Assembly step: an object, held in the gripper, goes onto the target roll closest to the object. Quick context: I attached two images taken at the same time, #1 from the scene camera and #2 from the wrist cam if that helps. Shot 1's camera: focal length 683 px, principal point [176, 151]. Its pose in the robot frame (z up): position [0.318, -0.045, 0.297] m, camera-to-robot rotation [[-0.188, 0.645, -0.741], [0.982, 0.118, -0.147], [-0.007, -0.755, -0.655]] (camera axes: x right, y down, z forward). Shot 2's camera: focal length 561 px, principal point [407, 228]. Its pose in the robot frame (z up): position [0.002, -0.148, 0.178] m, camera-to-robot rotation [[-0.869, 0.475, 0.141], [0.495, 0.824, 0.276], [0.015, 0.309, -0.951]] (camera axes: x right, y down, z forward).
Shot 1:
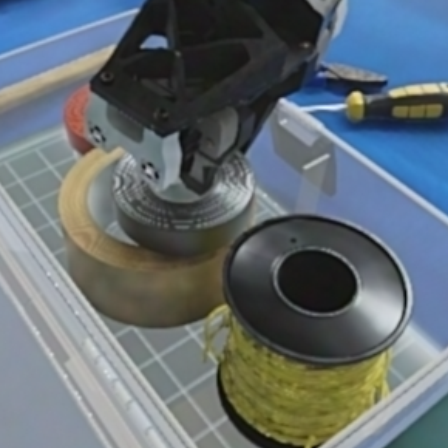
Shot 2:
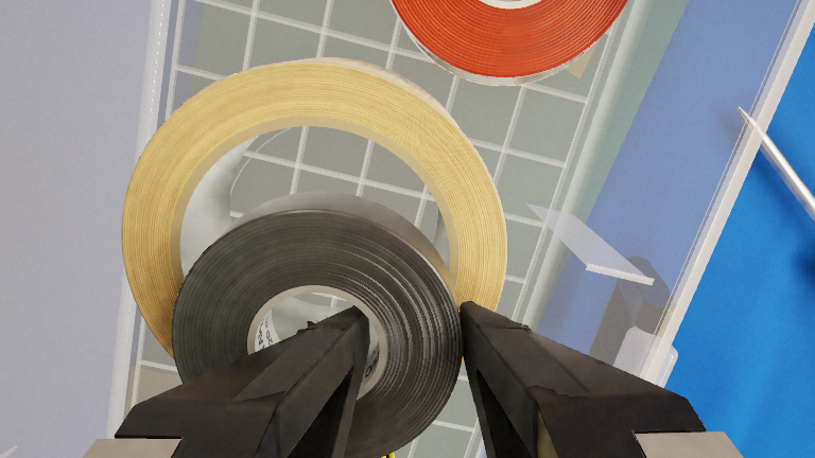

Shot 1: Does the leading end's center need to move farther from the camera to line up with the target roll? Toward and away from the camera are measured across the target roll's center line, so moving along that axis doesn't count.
yes

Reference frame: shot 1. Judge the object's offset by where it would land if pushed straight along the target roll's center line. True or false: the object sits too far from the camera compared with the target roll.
False

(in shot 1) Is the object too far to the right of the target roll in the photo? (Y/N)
Y
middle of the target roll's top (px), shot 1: [157, 194]
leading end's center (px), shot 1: [183, 203]
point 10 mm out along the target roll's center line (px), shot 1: [156, 181]
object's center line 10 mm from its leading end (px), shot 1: [183, 190]
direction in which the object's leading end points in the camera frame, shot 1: [0.02, 0.75, 0.66]
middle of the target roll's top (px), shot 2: [315, 261]
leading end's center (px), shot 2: [327, 316]
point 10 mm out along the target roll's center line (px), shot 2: [310, 274]
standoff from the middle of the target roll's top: 2 mm
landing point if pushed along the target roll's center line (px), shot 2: [327, 314]
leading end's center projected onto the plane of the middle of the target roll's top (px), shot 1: [183, 205]
